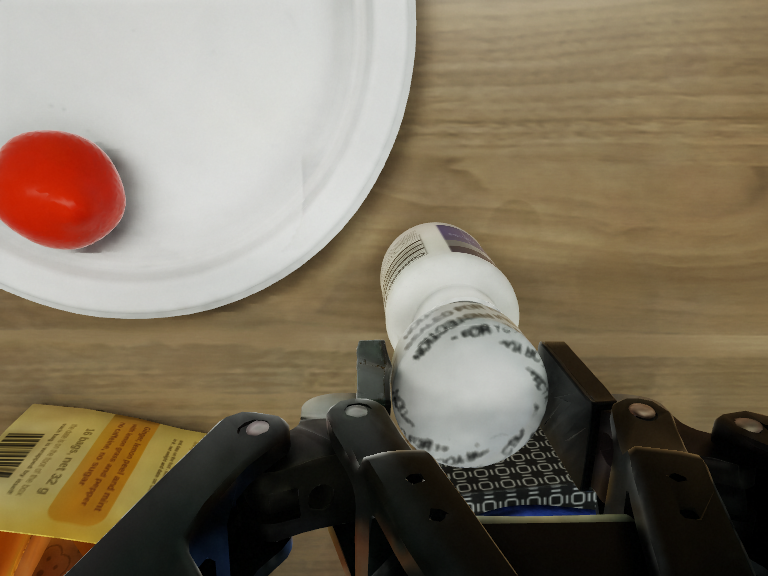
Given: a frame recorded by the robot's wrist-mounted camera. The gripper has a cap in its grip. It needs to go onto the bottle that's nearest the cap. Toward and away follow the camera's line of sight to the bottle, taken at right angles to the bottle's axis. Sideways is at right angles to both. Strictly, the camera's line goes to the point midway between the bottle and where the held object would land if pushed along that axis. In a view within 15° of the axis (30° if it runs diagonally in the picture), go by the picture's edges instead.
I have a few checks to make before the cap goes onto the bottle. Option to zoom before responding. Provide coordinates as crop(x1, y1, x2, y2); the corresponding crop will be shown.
crop(350, 230, 600, 480)
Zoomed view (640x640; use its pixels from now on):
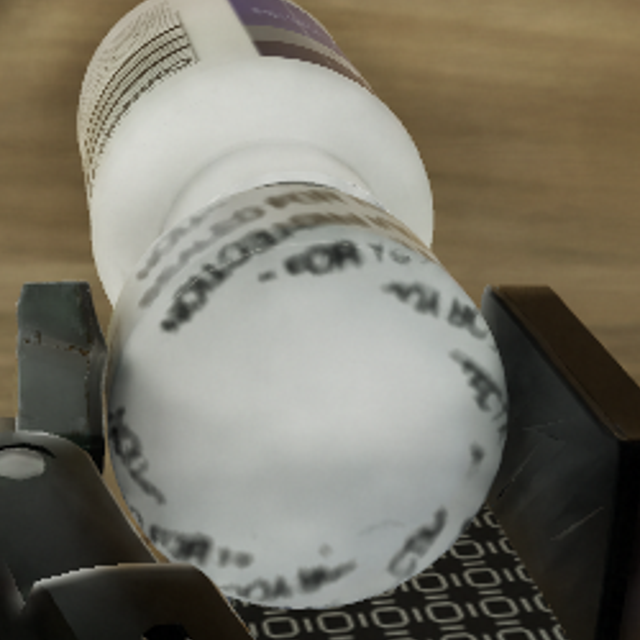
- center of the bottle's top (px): (289, 290)
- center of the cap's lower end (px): (284, 356)
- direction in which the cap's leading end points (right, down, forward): [-0.06, -0.27, 0.96]
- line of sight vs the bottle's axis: 24°
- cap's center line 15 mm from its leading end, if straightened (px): (309, 422)
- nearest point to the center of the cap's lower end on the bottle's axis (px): (334, 395)
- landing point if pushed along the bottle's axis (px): (245, 256)
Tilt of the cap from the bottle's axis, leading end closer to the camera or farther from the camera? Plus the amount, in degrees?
farther, 1°
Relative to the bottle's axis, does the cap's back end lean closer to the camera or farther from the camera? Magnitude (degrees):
closer, 1°
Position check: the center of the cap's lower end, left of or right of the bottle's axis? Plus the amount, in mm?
left, 3.3 mm
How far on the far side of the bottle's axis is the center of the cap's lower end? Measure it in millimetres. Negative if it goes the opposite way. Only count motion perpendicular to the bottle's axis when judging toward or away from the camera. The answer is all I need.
-6.3
